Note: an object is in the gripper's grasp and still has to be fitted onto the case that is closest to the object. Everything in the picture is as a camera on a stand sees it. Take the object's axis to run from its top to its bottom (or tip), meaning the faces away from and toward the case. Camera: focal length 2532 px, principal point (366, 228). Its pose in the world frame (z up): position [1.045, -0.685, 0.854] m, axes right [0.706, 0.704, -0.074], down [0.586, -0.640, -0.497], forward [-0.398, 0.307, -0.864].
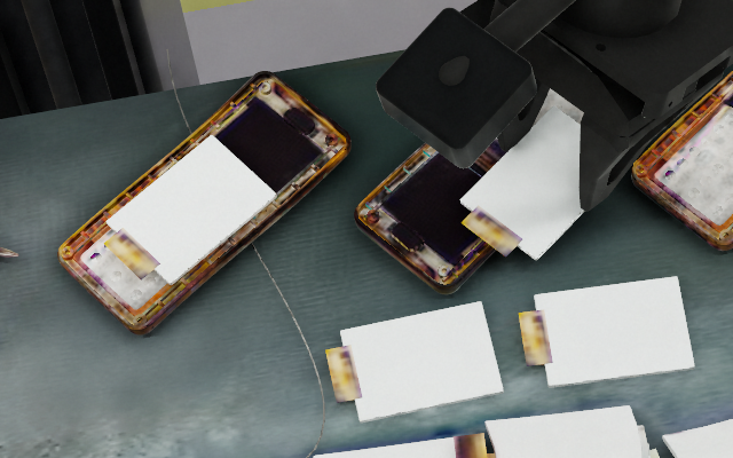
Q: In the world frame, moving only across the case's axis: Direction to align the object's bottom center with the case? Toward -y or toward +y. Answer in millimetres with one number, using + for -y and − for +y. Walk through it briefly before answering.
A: Move to the right ≈ -18.2 mm, along [0.70, 0.71, 0.00]
Move further from the camera ≈ 17.4 mm, along [-0.71, 0.70, 0.00]
y: -18.2 × 0.71 + 17.4 × 0.7 = -0.7 mm
Final answer: 0.7
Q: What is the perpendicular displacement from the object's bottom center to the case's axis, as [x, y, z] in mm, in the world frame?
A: [-25.2, -0.7, 0.0]
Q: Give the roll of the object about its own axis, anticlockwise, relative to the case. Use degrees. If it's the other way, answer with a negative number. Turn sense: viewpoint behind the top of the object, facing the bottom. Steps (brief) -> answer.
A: Across its bottom, its midline runs from (497, 232) to (592, 135)
Matched to the case, that would run from (496, 230) to (593, 136)
So it's rolled about 2° anticlockwise
Final answer: 2
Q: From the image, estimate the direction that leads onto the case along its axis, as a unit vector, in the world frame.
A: [0.00, 0.00, -1.00]
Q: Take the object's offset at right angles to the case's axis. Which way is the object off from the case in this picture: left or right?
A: right
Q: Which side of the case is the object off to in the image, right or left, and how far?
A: Right, 18.2 mm
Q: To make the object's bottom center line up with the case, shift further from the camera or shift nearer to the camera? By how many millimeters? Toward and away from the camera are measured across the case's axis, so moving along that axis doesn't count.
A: 17.4 mm further
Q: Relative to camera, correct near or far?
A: Far
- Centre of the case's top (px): (499, 157)
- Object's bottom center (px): (545, 183)
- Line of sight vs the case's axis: 31°
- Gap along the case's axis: 6.7 mm
